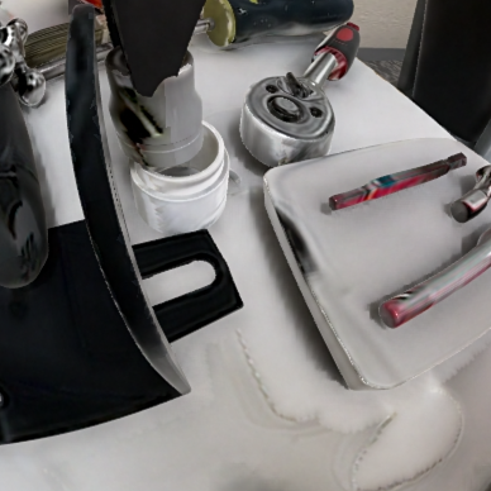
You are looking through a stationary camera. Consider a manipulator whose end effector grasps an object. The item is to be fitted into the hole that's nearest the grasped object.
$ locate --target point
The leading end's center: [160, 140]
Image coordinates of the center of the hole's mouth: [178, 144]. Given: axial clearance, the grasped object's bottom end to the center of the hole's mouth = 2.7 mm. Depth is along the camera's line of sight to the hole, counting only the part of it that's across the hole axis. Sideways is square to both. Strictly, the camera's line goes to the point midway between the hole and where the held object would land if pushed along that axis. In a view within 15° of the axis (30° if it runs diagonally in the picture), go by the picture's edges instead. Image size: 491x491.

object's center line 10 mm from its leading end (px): [157, 106]
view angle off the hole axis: 48°
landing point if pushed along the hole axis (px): [160, 148]
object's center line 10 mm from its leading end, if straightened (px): [160, 105]
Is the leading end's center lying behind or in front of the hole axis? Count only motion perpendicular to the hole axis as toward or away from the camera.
in front
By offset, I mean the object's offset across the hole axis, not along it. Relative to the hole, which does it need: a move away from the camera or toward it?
away
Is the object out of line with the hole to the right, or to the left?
left
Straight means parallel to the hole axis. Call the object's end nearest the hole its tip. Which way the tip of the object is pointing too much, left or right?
It points too much to the right.
